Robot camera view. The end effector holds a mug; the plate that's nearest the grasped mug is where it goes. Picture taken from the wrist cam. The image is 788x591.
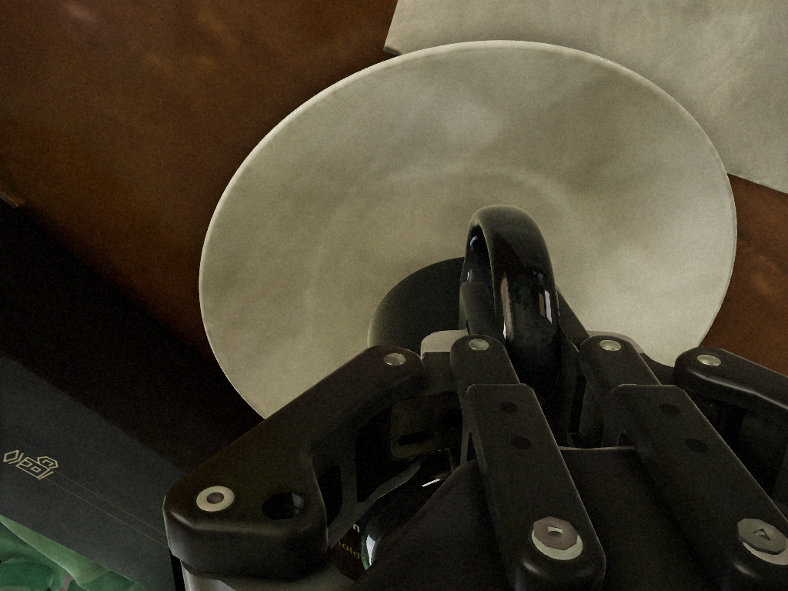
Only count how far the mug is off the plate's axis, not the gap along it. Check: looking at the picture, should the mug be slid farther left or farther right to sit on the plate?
Farther right

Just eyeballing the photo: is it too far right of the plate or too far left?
It's too far left.

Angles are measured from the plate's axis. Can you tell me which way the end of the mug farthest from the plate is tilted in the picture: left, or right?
Left
